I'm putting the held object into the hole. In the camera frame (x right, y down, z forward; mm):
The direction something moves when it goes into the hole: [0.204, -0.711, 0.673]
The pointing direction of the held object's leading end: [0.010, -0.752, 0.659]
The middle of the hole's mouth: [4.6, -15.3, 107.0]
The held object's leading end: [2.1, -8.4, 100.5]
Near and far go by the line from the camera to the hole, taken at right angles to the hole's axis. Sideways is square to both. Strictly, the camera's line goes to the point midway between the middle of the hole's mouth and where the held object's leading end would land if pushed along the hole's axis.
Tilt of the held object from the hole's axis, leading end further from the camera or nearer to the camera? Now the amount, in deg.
0°
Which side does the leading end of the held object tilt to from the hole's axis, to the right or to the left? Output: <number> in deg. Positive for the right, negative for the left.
-11
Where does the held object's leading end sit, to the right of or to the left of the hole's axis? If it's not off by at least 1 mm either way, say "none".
none
